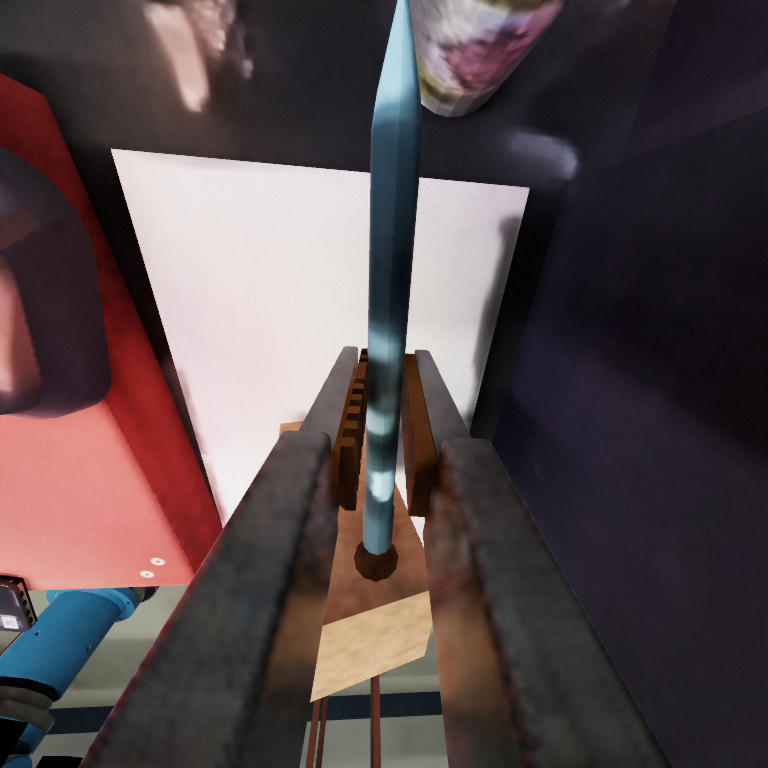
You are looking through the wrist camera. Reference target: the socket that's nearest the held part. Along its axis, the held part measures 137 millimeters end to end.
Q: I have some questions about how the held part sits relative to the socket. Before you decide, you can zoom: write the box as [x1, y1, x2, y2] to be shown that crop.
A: [320, 490, 460, 630]
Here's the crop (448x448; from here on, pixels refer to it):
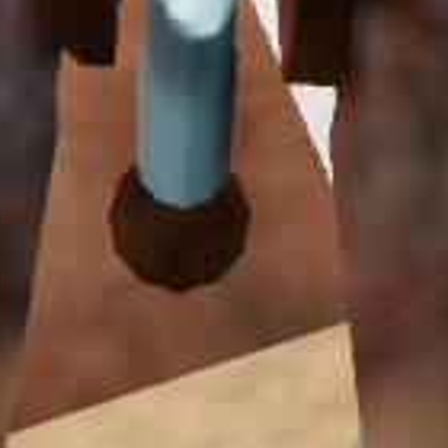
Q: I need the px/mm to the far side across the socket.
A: 8.8
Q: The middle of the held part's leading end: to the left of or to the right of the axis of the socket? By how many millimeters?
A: right, 0.1 mm
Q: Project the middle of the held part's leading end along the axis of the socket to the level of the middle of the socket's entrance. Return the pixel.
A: [182, 177]
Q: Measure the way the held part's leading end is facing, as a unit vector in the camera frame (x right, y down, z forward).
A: [-0.04, 0.91, 0.42]
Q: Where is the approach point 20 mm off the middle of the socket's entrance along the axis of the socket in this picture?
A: [186, 97]
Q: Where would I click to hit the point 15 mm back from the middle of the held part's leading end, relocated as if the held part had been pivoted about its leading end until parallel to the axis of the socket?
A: [188, 82]
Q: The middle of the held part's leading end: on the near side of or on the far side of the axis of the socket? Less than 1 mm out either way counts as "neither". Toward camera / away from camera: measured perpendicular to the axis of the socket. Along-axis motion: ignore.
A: far side
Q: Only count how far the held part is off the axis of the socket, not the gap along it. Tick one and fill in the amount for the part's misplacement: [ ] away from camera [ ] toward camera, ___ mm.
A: Away from camera, 4.3 mm
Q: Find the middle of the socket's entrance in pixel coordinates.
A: [179, 213]
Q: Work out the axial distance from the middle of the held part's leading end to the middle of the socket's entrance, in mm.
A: 1.9 mm
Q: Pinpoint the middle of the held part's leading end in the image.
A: [183, 167]
